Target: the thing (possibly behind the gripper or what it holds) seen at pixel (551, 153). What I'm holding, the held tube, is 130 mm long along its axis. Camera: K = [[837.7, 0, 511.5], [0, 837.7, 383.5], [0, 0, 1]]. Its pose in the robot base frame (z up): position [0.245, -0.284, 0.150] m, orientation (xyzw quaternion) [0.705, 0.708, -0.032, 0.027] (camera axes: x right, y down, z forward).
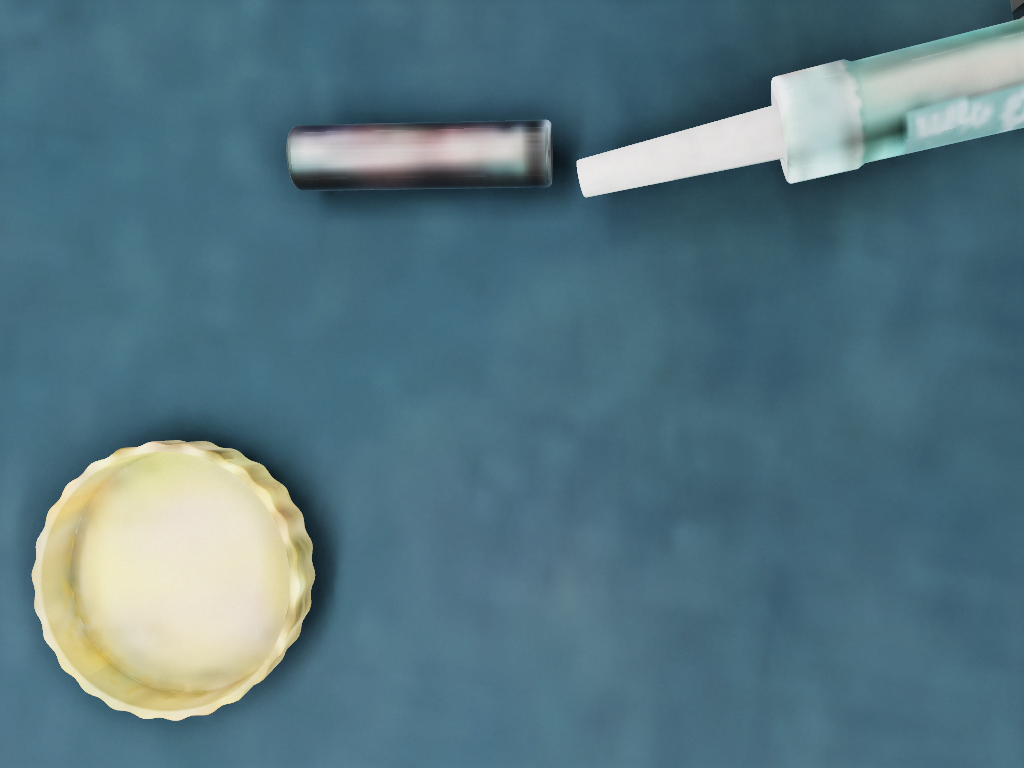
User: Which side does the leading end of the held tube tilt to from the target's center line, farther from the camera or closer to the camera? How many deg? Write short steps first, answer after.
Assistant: If it were straight, the held tube would be seen about 90° from end-on
It's seen about 83° from end-on
Its tail end leans 90 - 83 = 7° closer to the camera, so its leading end points farther from the camera
Final answer: 7° farther
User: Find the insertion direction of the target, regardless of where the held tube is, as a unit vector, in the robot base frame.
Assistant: [0.00, -1.00, 0.00]
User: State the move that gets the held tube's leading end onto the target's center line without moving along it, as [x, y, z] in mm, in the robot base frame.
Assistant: [-6.2, 0.0, -7.5]
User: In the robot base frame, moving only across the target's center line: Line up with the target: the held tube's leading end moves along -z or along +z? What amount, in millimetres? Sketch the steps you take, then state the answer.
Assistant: Move down in the image ≈ -4.1 mm, along [0.97, 0.00, -0.26]
Move farther from the camera ≈ 8.9 mm, along [-0.26, 0.00, -0.97]
z: -4.1 × -0.26 + 8.9 × -0.97 = -7.6 mm
Final answer: 7.6 mm -z
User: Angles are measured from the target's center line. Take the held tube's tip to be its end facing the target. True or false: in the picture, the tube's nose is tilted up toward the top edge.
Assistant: False
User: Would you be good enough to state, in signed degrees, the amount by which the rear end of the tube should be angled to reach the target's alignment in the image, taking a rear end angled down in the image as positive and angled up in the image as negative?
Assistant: +12°
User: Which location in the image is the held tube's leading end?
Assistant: (581, 178)
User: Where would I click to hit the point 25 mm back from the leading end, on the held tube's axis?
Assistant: (740, 141)
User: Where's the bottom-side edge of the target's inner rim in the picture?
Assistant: (551, 182)
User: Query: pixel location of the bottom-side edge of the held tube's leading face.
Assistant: (585, 197)
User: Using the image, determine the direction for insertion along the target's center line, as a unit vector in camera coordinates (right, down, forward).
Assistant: [-1.00, 0.00, 0.08]
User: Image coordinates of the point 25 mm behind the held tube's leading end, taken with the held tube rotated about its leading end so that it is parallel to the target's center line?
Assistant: (740, 176)
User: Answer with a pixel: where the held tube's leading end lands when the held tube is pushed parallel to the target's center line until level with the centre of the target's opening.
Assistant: (549, 179)
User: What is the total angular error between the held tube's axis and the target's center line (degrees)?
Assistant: 14
